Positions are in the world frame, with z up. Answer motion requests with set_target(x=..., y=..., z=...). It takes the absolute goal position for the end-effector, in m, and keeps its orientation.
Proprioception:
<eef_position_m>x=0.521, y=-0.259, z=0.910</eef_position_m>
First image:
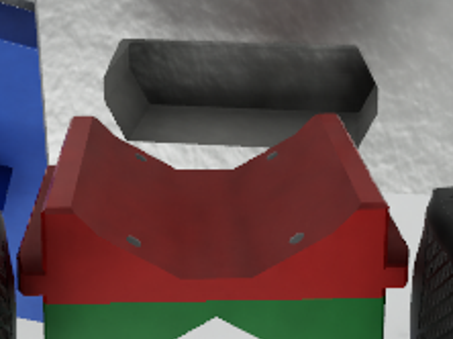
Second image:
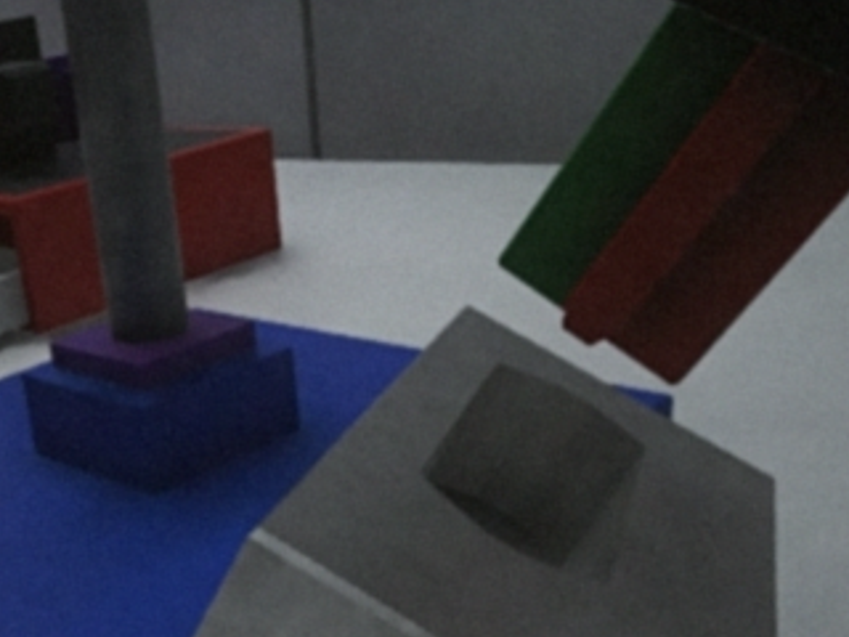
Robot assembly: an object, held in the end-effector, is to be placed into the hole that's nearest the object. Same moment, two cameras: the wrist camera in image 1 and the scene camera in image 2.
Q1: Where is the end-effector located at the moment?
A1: x=0.521, y=-0.259, z=0.910
